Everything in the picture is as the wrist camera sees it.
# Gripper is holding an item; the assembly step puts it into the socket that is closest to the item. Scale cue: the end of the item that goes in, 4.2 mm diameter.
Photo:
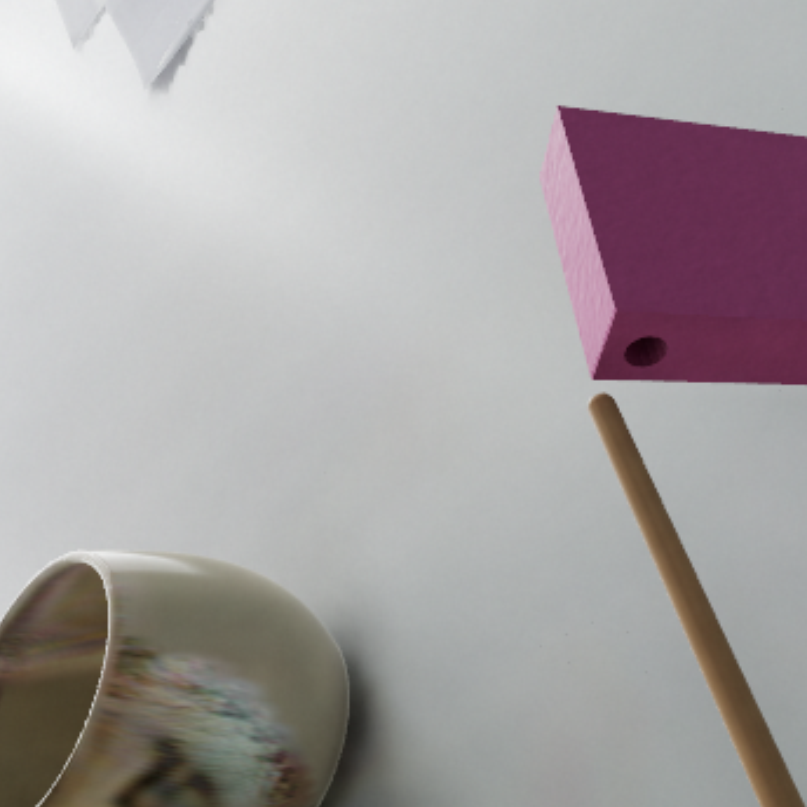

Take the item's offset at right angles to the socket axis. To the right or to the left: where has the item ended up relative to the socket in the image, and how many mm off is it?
To the left, 7.8 mm
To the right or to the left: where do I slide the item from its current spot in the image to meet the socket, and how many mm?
To the right, 7.8 mm
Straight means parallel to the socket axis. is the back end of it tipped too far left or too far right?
right
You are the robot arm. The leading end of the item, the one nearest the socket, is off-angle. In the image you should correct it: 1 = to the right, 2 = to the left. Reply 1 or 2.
1
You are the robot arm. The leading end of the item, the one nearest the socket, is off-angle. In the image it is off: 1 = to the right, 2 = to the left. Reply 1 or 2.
2
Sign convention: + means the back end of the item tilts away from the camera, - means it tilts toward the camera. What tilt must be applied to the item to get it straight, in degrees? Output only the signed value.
-15
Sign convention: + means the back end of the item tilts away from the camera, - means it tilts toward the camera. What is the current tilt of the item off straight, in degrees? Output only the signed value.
+15
